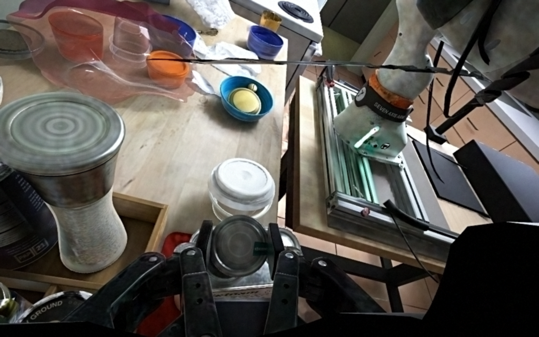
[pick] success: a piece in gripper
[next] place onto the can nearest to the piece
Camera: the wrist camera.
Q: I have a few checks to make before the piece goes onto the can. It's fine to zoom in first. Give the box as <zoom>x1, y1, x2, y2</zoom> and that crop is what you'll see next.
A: <zoom>170, 180, 300, 310</zoom>
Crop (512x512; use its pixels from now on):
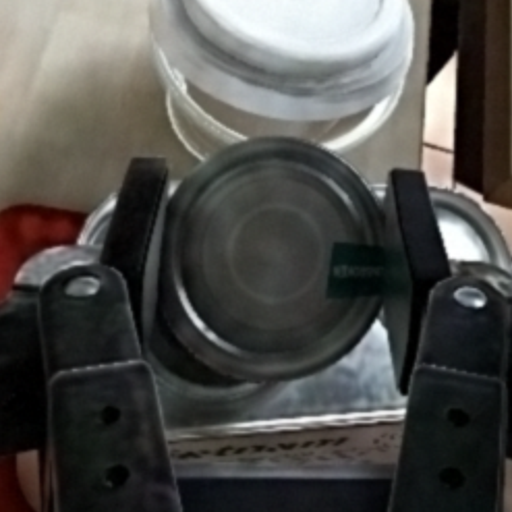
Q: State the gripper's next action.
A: Tilt the piece's tail end 10° right and 14° up in the image, pivoting on its bottom. Move the piece 2.1 mm right and 10.6 mm up in the image. Then slide it straight on.
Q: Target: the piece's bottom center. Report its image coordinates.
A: (269, 261)
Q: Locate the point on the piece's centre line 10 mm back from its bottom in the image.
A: (275, 254)
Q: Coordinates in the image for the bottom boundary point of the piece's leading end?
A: (257, 383)
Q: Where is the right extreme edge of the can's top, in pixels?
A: (308, 296)
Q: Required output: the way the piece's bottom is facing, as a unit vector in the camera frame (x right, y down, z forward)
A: [-0.21, 0.42, 0.88]
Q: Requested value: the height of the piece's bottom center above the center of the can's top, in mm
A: 40.8 mm
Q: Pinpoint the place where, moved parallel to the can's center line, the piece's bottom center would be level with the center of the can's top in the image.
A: (214, 329)
